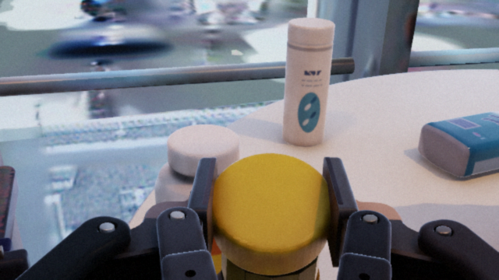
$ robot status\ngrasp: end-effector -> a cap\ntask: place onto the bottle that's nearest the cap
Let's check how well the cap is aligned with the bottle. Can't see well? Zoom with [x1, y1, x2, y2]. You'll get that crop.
[180, 90, 370, 280]
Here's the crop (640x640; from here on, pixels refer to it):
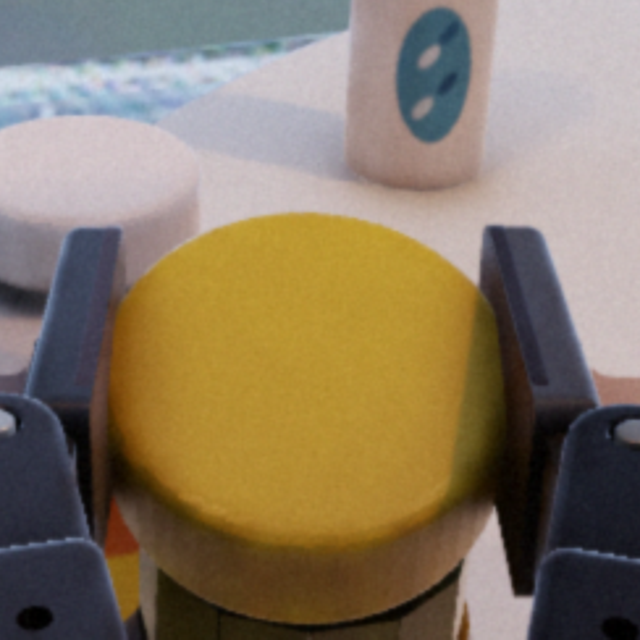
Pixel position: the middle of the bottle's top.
(306, 516)
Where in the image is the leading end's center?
(302, 451)
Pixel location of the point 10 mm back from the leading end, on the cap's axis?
(305, 396)
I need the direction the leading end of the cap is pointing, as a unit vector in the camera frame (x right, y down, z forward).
[0.00, 0.69, 0.72]
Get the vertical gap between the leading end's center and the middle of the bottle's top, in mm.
8.3
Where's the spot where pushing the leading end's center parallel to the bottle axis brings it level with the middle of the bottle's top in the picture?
(300, 513)
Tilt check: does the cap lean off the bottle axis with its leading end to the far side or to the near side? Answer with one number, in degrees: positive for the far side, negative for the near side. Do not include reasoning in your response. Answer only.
19.9
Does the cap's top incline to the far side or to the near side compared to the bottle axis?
Near side
